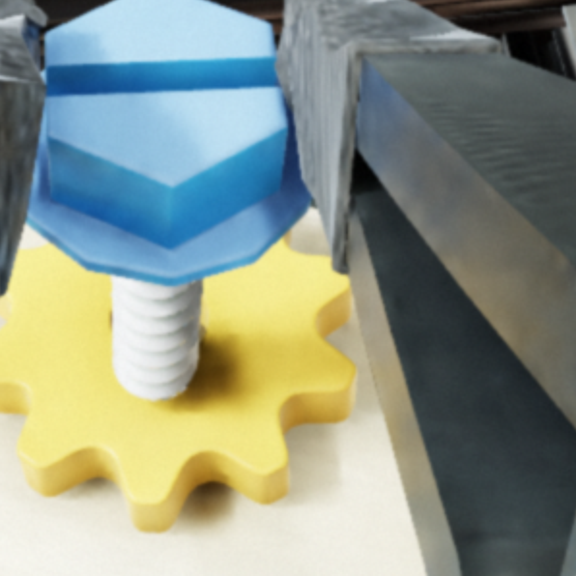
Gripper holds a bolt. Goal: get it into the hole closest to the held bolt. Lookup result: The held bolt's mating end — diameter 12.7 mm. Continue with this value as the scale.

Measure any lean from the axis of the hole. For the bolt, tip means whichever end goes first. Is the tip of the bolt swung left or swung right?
It's swung left.

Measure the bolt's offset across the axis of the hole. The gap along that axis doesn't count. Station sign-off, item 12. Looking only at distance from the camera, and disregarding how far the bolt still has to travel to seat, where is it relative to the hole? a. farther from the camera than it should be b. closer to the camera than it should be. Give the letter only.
b

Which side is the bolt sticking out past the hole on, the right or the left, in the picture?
left

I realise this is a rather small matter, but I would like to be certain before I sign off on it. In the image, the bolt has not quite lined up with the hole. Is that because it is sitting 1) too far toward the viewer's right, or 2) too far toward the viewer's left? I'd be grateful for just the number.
2
